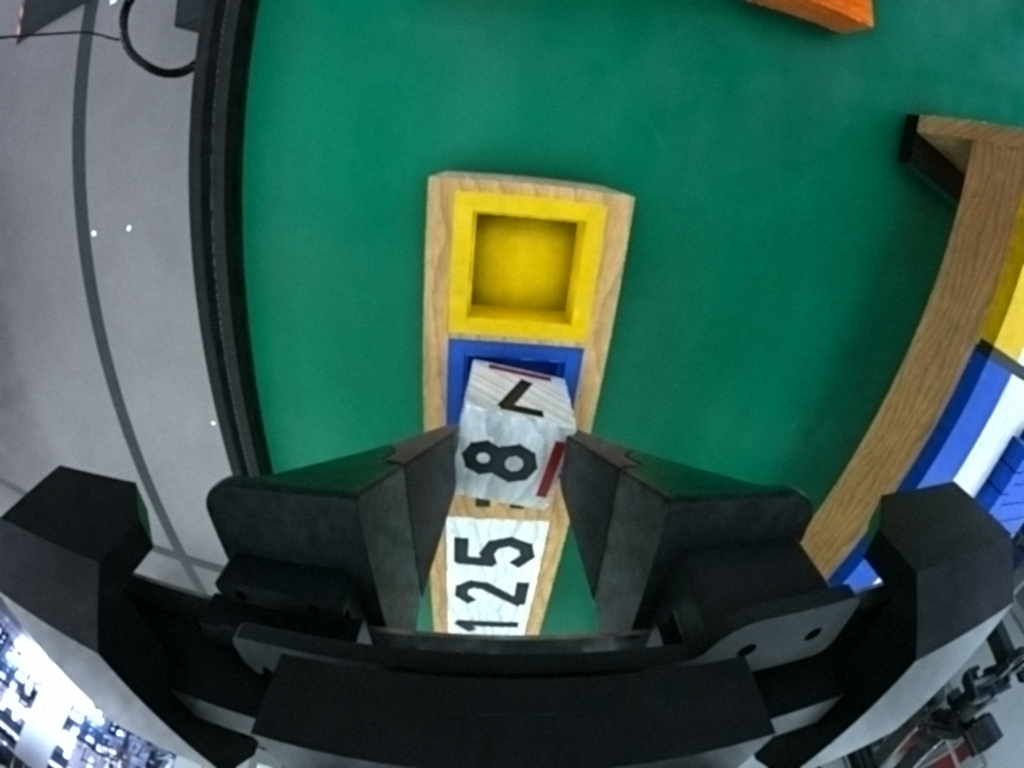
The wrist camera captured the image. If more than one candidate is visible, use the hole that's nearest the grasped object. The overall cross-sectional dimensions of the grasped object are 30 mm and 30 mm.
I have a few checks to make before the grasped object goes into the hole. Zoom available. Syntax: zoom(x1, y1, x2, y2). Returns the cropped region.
zoom(420, 330, 620, 530)
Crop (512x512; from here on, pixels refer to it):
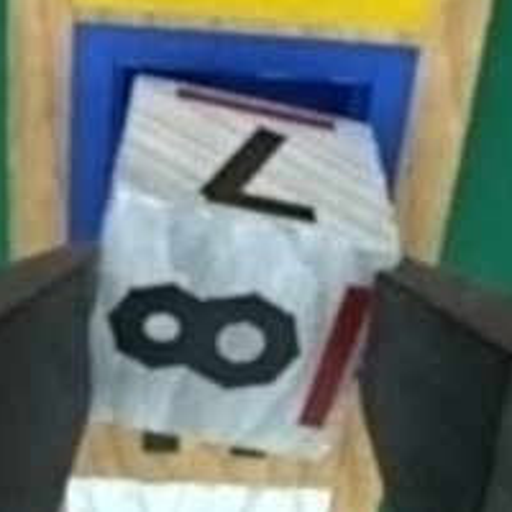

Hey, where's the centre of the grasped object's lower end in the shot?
[227, 201]

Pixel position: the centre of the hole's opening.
[232, 183]

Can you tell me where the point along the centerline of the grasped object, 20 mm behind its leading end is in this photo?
[227, 288]

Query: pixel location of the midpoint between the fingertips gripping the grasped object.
[228, 270]

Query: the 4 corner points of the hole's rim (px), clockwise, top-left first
[116, 66], [369, 83], [336, 286], [108, 274]

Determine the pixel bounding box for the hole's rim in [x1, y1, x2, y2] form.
[108, 66, 369, 286]

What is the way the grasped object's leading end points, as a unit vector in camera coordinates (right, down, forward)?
[-0.01, -0.45, 0.89]

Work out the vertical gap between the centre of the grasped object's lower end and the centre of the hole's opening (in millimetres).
4.8

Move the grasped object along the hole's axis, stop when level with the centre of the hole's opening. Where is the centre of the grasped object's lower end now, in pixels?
[226, 182]

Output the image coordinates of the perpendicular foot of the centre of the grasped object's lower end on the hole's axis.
[233, 202]

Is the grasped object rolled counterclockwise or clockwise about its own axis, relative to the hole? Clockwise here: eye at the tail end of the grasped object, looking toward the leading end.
clockwise

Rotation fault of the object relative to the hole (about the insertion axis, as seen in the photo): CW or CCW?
CW

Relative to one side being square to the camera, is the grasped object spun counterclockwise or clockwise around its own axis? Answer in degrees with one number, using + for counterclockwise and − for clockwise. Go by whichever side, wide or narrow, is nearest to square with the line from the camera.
-14

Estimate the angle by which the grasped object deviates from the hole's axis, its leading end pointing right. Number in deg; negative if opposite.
1

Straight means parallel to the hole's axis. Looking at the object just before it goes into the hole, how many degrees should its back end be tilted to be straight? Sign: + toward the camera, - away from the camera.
-3°

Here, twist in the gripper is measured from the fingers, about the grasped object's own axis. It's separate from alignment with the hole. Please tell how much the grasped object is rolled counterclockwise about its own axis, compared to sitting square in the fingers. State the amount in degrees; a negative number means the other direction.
-12
